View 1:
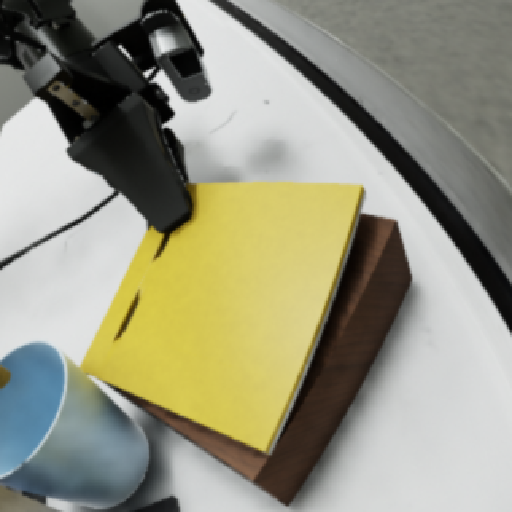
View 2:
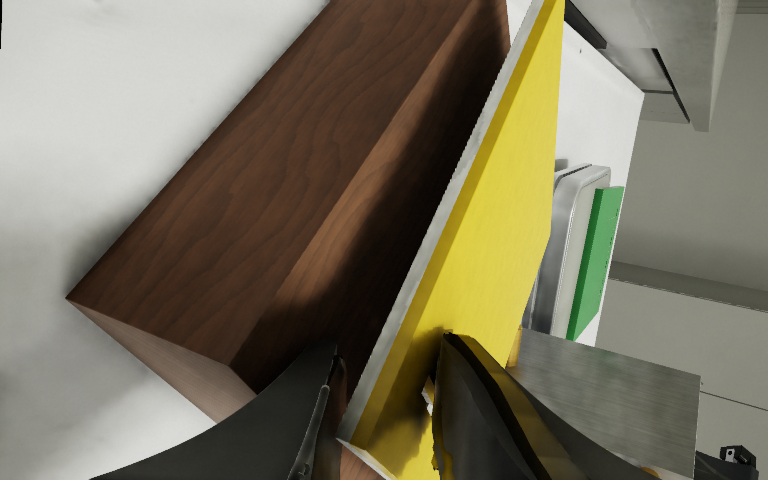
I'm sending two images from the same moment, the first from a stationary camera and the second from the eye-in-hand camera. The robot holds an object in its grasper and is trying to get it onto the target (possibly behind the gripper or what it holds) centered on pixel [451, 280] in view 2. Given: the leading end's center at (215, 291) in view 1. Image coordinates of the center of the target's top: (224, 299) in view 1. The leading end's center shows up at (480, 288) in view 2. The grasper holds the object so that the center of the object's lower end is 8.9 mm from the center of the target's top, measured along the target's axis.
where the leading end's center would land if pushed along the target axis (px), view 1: (224, 301)
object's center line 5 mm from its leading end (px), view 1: (210, 285)
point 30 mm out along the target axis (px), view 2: (551, 304)
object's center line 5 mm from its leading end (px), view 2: (496, 293)
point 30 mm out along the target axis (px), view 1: (194, 261)
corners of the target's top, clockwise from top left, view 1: (199, 191), (397, 219), (253, 481), (79, 365)

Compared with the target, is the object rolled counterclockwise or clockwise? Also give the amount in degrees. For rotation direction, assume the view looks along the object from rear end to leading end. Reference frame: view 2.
6° counterclockwise

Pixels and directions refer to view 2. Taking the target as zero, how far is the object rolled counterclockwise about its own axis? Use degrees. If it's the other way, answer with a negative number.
6

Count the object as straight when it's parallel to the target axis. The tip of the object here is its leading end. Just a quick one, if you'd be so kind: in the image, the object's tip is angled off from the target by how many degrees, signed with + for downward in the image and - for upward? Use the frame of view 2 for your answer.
-2°

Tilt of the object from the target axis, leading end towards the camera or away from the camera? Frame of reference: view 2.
towards

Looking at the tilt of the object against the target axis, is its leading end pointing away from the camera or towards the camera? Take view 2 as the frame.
towards
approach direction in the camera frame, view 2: [-0.86, -0.19, 0.47]
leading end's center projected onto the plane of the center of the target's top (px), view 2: (452, 281)

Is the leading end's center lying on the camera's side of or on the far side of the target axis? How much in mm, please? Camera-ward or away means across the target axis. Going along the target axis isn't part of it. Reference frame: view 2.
1 mm to the far side
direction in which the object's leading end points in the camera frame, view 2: [-0.89, -0.24, 0.38]
